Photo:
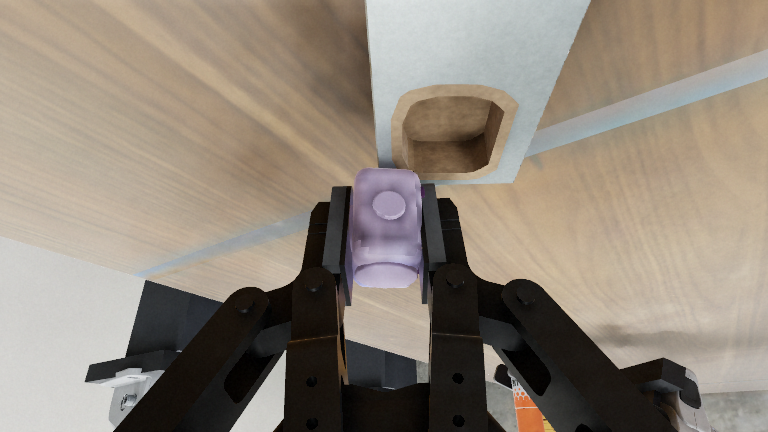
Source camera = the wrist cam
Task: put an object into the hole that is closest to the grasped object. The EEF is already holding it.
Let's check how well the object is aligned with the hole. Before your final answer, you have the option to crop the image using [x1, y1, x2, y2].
[150, 0, 550, 400]
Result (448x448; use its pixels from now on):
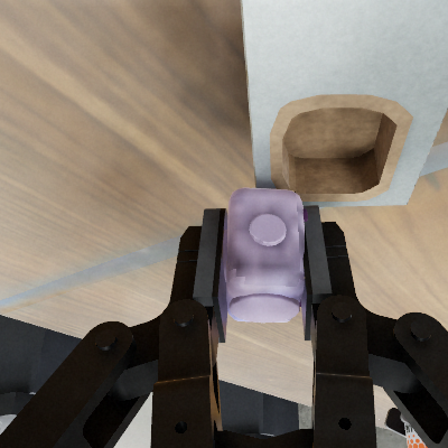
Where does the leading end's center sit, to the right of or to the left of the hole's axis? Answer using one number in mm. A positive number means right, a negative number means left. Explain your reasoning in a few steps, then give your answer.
Leading end at (263, 212), hole at (335, 156)
Gap along the axis ≈ 4.0 mm
Pushed straight in, it lands at (263, 201)
Its miss has a component of 73.9 px left
Scale that way ≈ 3.27 px/mm
Offset = 73.9 / 3.27 = 22.6 mm
Final answer: -22.6
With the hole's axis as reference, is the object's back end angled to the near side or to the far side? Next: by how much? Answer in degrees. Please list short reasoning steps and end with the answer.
If it were straight, the object would be seen about 58° from end-on
It's seen about 57° from end-on
Its back end leans 58 - 57 = 1° to the near side, so its leading end points to the far side
Final answer: near side, 1 degree
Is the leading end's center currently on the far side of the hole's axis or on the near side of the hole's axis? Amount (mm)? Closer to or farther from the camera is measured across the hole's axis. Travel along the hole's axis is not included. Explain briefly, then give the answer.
Leading end at (263, 212), hole at (335, 156)
Gap along the axis ≈ 4.0 mm
Pushed straight in, it lands at (263, 201)
Its miss has a component of 41.2 px to the far side
Scale that way ≈ 1.89 px/mm
Offset = 41.2 / 1.89 = 21.8 mm
Final answer: far side, 21.8 mm
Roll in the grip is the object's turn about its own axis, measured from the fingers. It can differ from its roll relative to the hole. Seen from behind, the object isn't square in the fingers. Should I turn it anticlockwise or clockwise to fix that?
anticlockwise
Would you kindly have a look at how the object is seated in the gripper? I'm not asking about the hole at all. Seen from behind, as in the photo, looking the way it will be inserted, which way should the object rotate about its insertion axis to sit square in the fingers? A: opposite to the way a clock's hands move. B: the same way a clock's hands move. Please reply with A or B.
A
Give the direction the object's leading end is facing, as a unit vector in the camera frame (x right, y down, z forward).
[-0.01, -0.87, 0.50]
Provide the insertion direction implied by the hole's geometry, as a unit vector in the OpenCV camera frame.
[-0.01, -0.88, 0.47]
